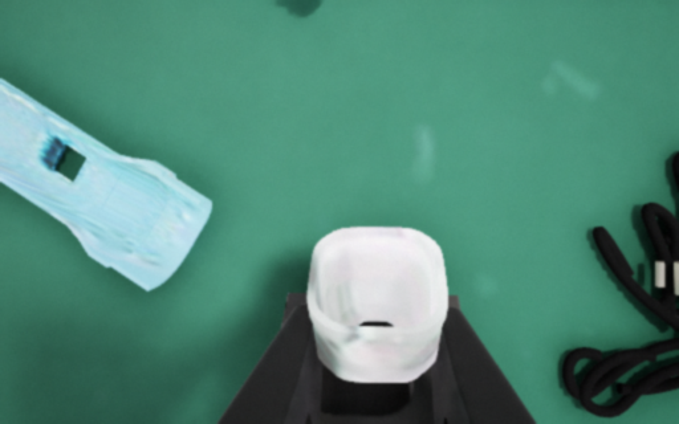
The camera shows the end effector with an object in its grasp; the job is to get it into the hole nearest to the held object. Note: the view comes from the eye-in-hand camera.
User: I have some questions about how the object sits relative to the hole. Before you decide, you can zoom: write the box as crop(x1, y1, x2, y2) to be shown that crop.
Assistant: crop(250, 164, 510, 424)
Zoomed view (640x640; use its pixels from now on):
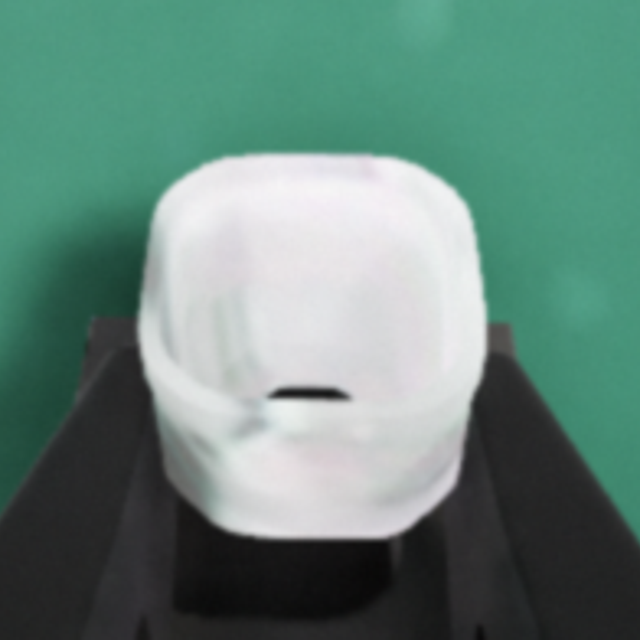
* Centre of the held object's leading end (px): [309, 428]
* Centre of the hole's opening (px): [263, 495]
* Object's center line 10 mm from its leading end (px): [310, 339]
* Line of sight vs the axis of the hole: 37 degrees
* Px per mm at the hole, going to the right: 13.3
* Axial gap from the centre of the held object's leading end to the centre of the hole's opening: 11 mm
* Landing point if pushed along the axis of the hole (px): [308, 528]
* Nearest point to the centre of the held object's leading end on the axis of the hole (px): [261, 396]
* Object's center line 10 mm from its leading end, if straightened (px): [310, 323]
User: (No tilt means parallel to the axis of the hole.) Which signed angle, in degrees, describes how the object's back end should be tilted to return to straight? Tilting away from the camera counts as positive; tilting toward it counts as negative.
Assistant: +8°
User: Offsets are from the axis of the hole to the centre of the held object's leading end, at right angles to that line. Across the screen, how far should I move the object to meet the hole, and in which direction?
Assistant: 3 mm to the left
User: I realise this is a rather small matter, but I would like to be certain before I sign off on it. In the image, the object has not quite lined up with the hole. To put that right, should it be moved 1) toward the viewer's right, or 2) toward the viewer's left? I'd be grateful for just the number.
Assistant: 2
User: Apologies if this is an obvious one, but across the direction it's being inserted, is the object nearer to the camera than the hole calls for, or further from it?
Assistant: nearer
